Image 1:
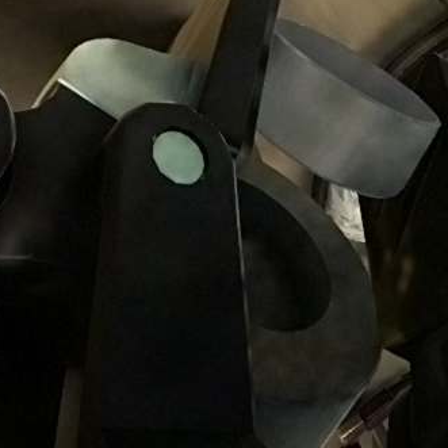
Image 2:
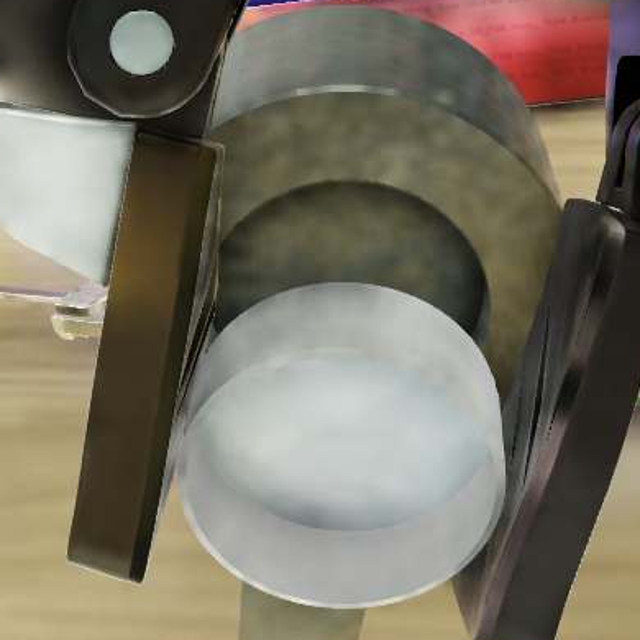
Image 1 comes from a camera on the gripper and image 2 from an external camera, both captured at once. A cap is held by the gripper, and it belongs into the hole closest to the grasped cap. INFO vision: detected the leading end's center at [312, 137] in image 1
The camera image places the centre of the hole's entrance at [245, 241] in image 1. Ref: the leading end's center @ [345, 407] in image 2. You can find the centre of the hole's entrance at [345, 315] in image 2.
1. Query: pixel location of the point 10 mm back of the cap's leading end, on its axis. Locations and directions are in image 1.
[348, 76]

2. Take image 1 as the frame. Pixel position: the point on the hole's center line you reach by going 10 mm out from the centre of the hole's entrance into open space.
[281, 186]

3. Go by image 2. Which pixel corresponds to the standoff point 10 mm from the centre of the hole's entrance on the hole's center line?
[346, 361]

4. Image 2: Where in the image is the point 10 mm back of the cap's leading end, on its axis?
[341, 475]

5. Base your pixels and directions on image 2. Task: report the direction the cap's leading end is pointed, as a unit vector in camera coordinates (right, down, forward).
[0.02, -0.55, 0.83]

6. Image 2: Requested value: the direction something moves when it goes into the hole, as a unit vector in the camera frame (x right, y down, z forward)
[-0.02, -0.45, 0.89]

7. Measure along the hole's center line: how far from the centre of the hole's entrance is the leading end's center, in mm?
18.6 mm

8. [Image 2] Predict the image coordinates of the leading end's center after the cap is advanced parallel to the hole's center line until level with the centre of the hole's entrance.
[344, 317]

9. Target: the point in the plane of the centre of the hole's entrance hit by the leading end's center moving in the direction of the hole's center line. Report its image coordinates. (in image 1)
[246, 240]

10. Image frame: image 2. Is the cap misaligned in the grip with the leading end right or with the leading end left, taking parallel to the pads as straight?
Left

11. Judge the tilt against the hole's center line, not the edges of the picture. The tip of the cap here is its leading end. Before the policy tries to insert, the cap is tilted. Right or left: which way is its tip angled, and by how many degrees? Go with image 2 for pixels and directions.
Right, 2 degrees

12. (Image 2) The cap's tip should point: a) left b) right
a

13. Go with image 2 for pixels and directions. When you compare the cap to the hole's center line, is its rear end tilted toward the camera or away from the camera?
Away

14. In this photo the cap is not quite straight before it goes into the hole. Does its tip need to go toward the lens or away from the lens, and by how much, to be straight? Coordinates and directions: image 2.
Away from the lens, 7°

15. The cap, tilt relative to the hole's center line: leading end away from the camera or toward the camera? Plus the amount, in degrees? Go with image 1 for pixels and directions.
Toward, 7°

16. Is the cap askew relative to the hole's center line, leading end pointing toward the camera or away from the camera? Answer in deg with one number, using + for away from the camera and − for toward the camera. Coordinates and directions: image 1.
-7
